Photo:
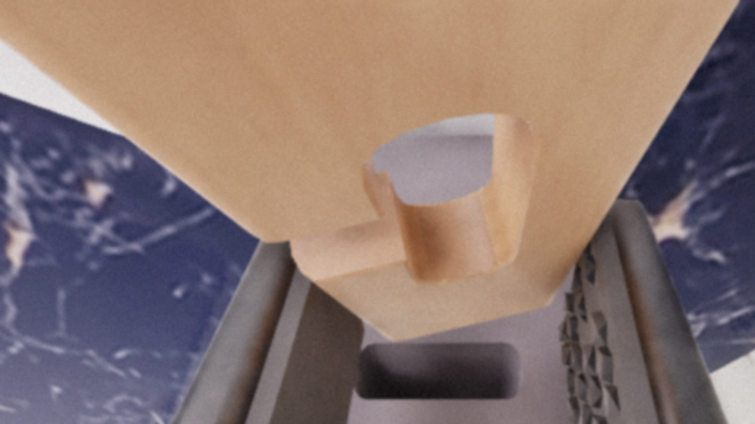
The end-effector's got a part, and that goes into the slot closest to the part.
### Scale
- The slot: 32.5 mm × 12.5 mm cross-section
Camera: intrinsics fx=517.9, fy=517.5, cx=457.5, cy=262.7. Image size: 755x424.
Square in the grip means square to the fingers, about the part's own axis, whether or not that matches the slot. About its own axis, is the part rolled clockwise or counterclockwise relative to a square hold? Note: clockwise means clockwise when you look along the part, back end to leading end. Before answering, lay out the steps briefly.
Across its leading end, its midline runs from [377, 318] to [552, 277]
Square in the fingers, that would run from [376, 297] to [555, 299]
So it's rolled about 14° counterclockwise
So: counterclockwise
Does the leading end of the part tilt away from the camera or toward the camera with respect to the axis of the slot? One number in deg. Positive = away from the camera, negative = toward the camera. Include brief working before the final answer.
If it were straight, the part would be seen about 39° from end-on
It's seen about 12° from end-on
Its back end leans 39 - 12 = 27° toward the camera, so its leading end points away from the camera
So: 27
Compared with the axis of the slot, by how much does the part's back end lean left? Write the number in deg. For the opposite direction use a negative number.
3
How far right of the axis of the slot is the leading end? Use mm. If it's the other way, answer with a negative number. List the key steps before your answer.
Leading end at [465, 298], slot at [438, 370]
Gap along the axis ≈ 22.0 mm
Pushed straight in, it lands at [466, 369]
Its miss has a component of 28.4 px right
Scale that way ≈ 5.16 px/mm
Offset = 28.4 / 5.16 = 5.5 mm
So: 5.5
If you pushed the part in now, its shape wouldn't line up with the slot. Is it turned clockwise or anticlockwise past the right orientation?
It's turned anticlockwise past it.
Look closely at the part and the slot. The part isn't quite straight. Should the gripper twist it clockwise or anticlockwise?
clockwise
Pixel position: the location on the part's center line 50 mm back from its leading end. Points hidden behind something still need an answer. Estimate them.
[442, 146]
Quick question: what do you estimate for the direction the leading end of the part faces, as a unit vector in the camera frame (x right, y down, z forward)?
[0.05, 0.28, 0.96]
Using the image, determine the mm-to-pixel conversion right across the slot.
5.2
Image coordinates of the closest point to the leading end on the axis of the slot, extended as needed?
[431, 299]
